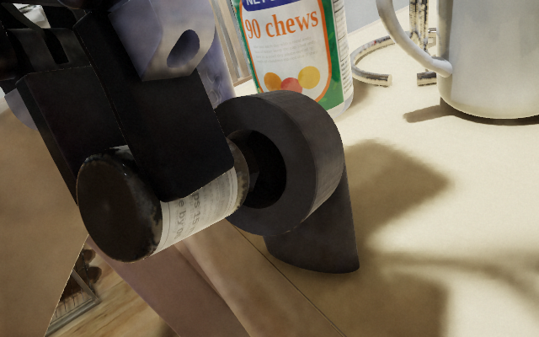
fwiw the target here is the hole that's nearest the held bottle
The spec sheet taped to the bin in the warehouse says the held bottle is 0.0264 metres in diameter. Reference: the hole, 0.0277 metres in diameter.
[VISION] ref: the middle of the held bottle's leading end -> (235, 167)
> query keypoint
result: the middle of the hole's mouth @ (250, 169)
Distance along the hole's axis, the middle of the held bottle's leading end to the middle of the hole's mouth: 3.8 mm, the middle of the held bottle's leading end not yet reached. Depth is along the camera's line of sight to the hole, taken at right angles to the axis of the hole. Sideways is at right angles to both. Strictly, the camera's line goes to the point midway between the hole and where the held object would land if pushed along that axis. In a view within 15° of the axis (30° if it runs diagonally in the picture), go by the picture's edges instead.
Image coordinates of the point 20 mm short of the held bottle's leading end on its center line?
(192, 182)
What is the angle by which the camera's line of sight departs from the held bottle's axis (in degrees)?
40
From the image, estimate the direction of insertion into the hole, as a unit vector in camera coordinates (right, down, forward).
[0.51, -0.27, 0.82]
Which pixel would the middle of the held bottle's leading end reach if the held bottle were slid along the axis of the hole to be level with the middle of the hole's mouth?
(242, 164)
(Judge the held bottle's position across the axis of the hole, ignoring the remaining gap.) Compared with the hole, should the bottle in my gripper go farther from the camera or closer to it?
It should go closer to the camera.
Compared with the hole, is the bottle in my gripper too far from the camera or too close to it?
It's too far from the camera.
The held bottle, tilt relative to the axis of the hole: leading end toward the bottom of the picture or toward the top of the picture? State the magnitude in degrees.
4° down
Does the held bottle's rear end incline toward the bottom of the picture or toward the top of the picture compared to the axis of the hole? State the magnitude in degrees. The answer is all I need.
4° up
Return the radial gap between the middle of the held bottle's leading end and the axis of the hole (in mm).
3.5
